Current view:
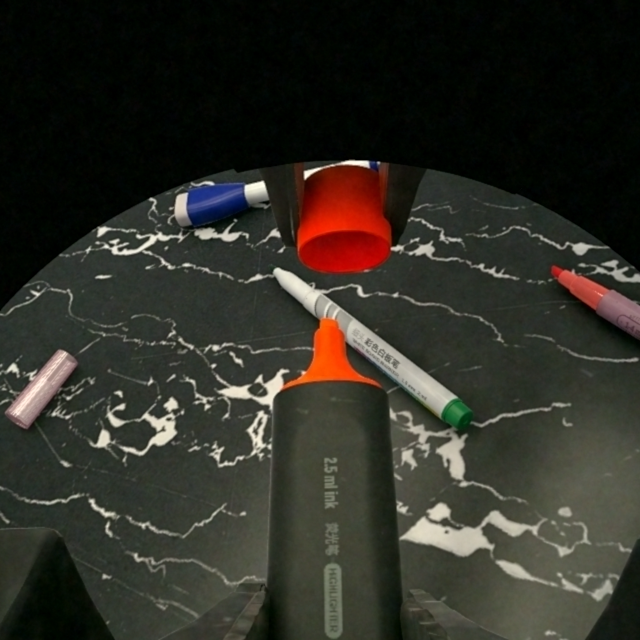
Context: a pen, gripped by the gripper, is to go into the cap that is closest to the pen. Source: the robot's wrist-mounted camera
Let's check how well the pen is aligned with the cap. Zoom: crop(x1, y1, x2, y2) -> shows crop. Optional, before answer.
crop(200, 200, 450, 450)
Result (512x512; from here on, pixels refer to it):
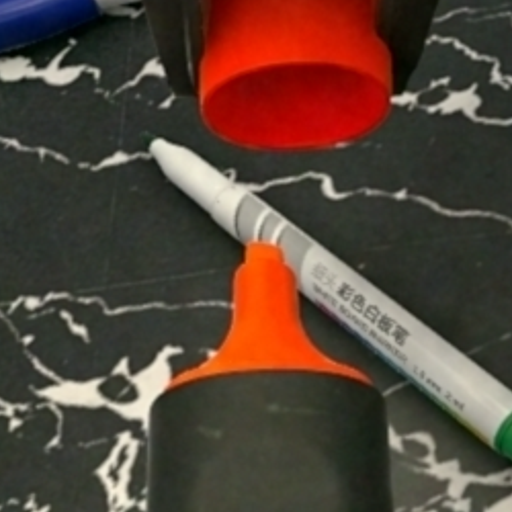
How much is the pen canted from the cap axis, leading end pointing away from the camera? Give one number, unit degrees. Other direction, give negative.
+0.9
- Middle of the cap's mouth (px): [296, 107]
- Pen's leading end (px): [264, 241]
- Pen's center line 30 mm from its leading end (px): [267, 432]
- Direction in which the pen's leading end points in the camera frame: [0.00, -0.73, 0.68]
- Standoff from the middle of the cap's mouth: 27.4 mm
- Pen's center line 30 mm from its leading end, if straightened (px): [263, 435]
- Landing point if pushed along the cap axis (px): [264, 95]
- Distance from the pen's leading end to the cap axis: 4.9 mm
